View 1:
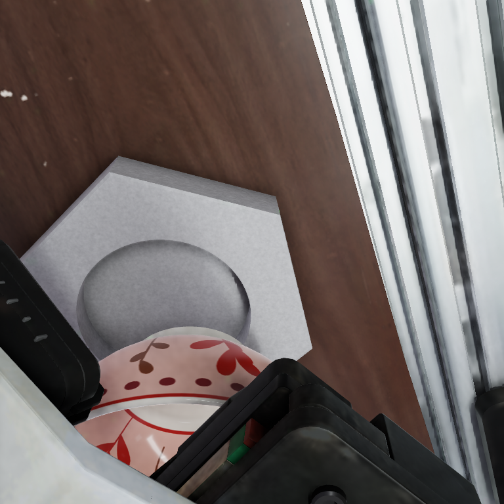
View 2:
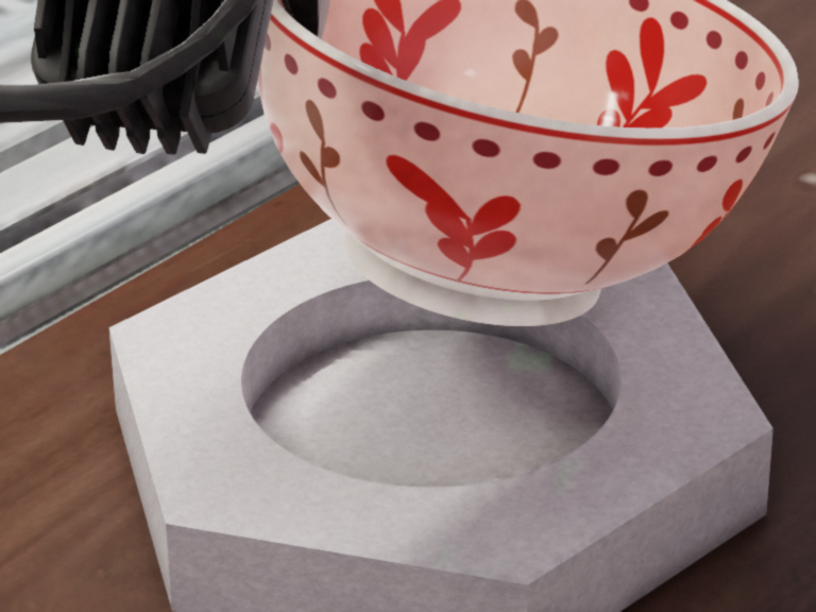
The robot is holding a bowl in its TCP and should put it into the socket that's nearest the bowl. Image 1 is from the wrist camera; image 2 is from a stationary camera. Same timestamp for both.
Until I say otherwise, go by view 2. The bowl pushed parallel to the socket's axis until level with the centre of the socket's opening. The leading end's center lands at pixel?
[472, 322]
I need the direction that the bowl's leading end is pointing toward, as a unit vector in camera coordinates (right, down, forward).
[-0.19, 0.88, 0.44]
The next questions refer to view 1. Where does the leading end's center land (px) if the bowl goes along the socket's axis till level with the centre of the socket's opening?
[193, 348]
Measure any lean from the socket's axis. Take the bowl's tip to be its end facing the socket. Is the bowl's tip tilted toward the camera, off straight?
Yes.
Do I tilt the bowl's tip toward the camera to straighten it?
No.
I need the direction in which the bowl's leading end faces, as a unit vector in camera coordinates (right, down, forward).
[-0.03, -0.64, 0.77]
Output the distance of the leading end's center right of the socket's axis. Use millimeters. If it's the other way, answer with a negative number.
15.1
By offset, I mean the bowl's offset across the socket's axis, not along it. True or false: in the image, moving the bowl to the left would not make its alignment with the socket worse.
True
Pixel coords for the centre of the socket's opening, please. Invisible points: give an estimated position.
[164, 317]
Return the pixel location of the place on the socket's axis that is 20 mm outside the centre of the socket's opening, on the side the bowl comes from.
[160, 343]
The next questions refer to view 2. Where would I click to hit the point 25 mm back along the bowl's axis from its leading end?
[496, 156]
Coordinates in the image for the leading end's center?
[472, 263]
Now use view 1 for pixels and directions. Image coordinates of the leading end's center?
[192, 368]
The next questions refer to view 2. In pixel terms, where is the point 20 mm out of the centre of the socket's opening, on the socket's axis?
[430, 293]
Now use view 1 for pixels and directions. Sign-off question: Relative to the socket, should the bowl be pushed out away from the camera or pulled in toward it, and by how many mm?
In toward the camera, 15.4 mm
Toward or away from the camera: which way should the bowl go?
Toward the camera
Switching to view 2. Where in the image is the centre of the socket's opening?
[431, 374]
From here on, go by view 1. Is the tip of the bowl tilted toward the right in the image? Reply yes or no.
no
